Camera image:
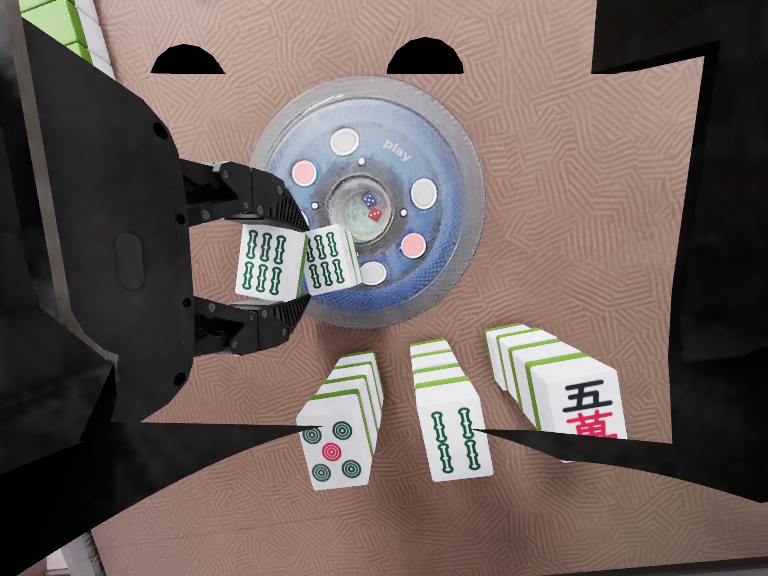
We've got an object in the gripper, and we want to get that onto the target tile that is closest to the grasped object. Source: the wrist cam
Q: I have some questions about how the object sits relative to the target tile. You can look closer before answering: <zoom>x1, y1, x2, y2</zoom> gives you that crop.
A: <zoom>200, 140, 410, 350</zoom>
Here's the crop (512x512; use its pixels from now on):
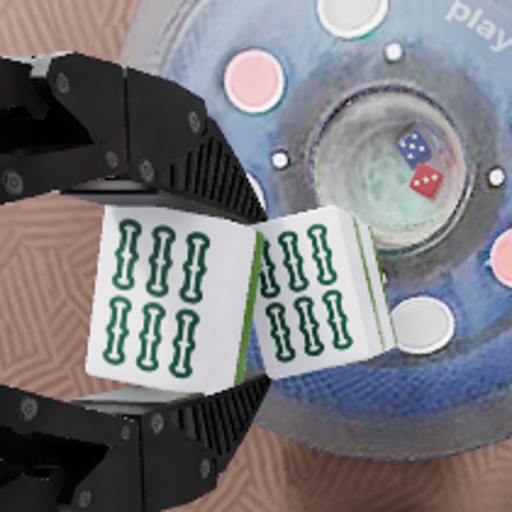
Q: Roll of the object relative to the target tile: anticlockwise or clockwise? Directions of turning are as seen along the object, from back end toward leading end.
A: Clockwise
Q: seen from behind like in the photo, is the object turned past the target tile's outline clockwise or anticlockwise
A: clockwise
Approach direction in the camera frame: [0.08, -0.10, 0.99]
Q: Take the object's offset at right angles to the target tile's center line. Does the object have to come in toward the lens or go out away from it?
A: in
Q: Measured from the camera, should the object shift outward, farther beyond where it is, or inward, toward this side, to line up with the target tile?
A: Inward
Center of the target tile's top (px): (300, 293)
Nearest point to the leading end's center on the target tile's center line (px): (297, 293)
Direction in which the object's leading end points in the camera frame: [0.06, -0.10, 0.99]
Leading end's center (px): (200, 300)
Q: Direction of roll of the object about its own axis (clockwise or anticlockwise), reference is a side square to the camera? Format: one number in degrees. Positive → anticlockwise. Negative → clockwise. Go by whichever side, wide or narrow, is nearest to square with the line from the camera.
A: -10
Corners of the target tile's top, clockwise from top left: (229, 228), (336, 202), (372, 358), (266, 381)
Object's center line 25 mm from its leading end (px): (155, 299)
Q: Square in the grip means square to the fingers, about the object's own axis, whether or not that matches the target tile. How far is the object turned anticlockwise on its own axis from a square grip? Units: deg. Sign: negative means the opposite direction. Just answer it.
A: -10
